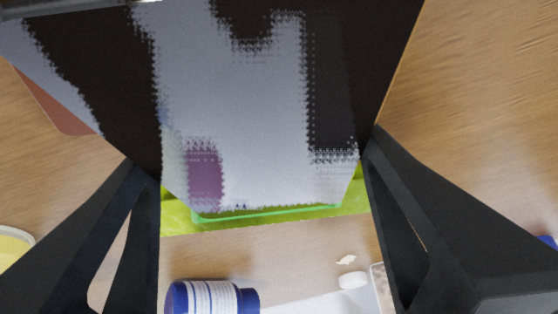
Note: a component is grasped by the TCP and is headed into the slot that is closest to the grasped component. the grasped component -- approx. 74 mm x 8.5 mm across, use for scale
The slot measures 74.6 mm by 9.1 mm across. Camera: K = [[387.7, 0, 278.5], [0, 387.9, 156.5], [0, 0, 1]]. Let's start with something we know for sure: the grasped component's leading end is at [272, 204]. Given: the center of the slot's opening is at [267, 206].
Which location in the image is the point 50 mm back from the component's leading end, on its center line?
[263, 176]

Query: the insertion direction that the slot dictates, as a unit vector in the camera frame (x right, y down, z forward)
[-0.10, 0.08, 0.99]

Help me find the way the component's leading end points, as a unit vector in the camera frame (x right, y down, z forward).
[0.06, 0.34, 0.94]

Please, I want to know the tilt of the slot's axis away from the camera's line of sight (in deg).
5°

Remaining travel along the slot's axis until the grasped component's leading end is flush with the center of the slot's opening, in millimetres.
Hard to tell when looking along the axis: roughly 0 to 11 mm. A side view would settle it.

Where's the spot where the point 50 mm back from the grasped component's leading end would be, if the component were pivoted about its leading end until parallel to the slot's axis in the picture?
[282, 210]

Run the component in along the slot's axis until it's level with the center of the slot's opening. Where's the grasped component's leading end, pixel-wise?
[271, 204]

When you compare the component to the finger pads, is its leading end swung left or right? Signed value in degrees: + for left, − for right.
0

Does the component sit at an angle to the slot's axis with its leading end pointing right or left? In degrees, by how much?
right, 9°

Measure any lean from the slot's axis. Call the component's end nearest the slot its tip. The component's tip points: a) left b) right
b

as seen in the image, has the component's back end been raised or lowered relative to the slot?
it's been raised.

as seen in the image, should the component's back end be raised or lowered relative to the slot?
it should be lowered.

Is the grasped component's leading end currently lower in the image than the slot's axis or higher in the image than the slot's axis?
higher

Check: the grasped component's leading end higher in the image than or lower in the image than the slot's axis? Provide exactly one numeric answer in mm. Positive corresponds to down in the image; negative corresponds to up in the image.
-1
